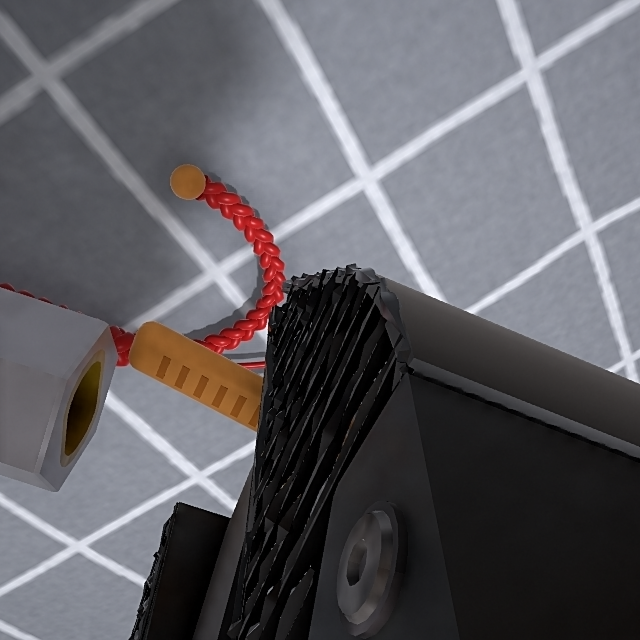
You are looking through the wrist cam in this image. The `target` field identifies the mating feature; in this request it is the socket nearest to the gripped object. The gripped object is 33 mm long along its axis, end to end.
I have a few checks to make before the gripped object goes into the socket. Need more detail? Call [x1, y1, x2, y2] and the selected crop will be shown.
[0, 140, 370, 510]
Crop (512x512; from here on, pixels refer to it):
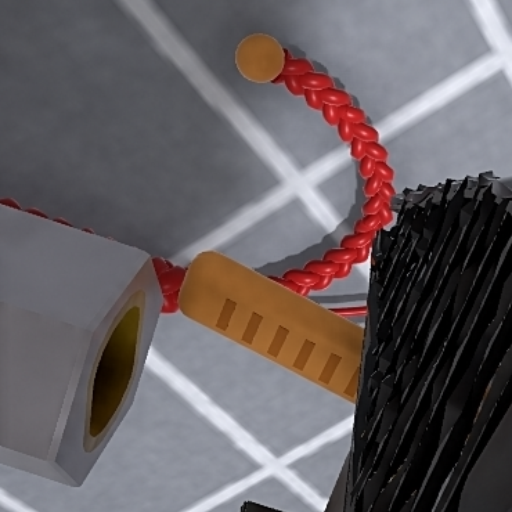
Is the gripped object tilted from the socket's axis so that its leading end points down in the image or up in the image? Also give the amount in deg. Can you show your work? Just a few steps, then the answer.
Leading end at [186, 276]
10 mm back along its center line: [284, 327]
If it were straight, that would be at [291, 310]
The difference has a component of 17.9 px down in the image
At about 11.07 px/mm, that's 17.9 / 11.07 = 1.6 mm
Its back end leans asin(1.6 / 10) = 9° that way, so its leading end points up in the image
So: up, 9°
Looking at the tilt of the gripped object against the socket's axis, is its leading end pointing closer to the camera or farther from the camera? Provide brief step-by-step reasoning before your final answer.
Leading end at [186, 276]
10 mm back along its center line: [284, 327]
If it were straight, that would be at [291, 310]
The difference has a component of 0.7 px farther from the camera
At about 1.36 px/mm, that's 0.7 / 1.36 = 0.5 mm
Its back end leans asin(0.5 / 10) = 3° that way, so its leading end points closer to the camera
So: closer
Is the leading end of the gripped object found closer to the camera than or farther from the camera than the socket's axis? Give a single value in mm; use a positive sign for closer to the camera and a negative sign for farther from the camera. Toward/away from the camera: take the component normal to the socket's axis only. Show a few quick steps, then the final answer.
Leading end at [186, 276], socket at [115, 372]
Gap along the axis ≈ 2.2 mm
Pushed straight in, it lands at [163, 268]
Its miss has a component of 9.1 px farther from the camera
Scale that way ≈ 2.86 px/mm
Offset = 9.1 / 2.86 = 3.2 mm
So: -3.2
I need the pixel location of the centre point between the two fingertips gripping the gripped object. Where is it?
[433, 398]
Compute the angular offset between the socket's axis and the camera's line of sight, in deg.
76°
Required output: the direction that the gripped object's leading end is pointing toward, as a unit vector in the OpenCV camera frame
[-0.88, -0.47, -0.04]
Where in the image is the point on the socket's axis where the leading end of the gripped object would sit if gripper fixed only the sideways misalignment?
[139, 380]
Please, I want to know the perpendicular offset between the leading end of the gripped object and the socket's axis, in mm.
10.4 mm
